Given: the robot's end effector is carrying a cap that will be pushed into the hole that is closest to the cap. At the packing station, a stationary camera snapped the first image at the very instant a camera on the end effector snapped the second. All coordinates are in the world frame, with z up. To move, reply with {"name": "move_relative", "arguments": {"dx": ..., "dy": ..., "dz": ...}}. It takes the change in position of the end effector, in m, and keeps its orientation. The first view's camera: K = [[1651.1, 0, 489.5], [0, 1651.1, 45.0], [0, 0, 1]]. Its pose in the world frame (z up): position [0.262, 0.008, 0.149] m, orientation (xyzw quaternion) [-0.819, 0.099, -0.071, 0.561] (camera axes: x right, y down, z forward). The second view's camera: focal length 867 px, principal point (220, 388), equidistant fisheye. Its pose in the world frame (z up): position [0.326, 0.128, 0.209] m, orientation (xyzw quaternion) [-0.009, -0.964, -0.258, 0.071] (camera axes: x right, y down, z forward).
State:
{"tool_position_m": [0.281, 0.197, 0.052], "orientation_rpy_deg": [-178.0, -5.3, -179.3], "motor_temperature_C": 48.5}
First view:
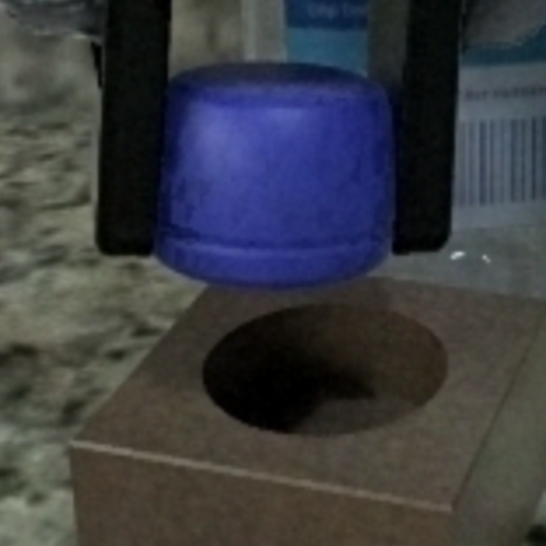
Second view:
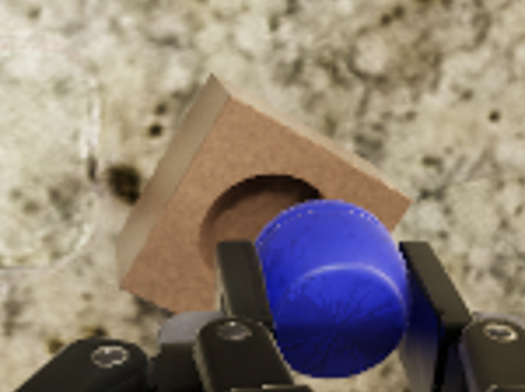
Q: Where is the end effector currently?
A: [0.281, 0.197, 0.052]

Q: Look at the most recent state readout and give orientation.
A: [-178.0, -5.3, -179.3]

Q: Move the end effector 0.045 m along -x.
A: {"name": "move_relative", "arguments": {"dx": -0.045, "dy": 0.000, "dz": 0.000}}

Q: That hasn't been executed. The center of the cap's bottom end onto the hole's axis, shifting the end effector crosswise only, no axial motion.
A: {"name": "move_relative", "arguments": {"dx": 0.007, "dy": 0.003, "dz": 0.000}}
